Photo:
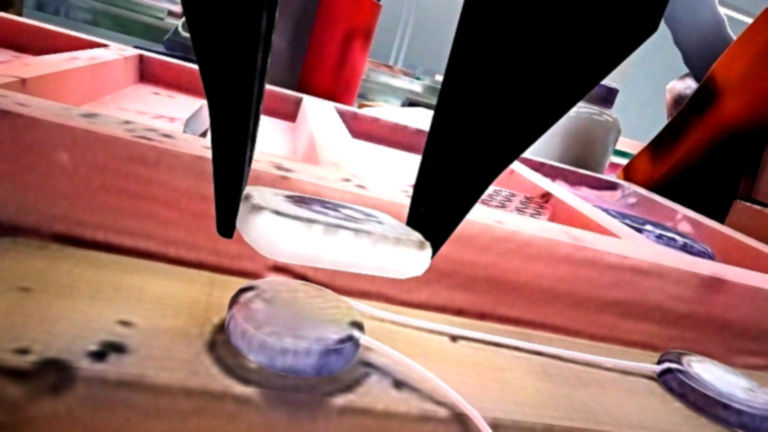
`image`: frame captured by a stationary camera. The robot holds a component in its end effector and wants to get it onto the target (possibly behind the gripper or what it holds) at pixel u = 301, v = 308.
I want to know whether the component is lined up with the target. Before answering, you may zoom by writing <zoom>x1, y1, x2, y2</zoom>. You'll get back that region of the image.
<zoom>160, 142, 450, 432</zoom>
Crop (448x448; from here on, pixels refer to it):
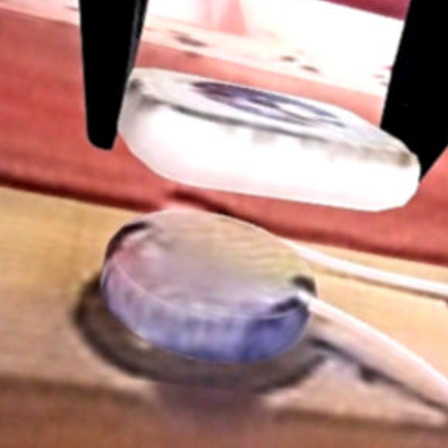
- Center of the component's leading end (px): (254, 168)
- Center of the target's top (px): (219, 256)
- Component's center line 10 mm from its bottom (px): (269, 108)
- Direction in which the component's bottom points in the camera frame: [-0.26, 0.96, 0.14]
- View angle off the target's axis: 63 degrees
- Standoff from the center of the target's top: 16.8 mm
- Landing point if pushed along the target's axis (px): (229, 259)

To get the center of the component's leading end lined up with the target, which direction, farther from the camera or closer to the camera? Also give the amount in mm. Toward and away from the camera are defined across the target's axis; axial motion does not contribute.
0.0 mm

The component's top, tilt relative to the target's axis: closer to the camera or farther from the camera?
Farther

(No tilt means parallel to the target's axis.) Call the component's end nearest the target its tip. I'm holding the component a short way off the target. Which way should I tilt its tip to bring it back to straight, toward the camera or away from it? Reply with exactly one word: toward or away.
away

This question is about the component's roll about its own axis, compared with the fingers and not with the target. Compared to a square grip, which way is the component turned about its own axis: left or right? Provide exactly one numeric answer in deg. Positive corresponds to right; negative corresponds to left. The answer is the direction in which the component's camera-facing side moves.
14

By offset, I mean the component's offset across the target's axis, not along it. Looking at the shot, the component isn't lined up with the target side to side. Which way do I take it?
Left

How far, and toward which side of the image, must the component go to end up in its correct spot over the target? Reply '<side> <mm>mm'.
left 1.8mm

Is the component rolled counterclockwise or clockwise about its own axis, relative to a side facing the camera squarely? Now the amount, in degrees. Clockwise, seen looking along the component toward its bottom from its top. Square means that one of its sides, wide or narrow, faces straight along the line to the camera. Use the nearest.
Counterclockwise, 21 degrees
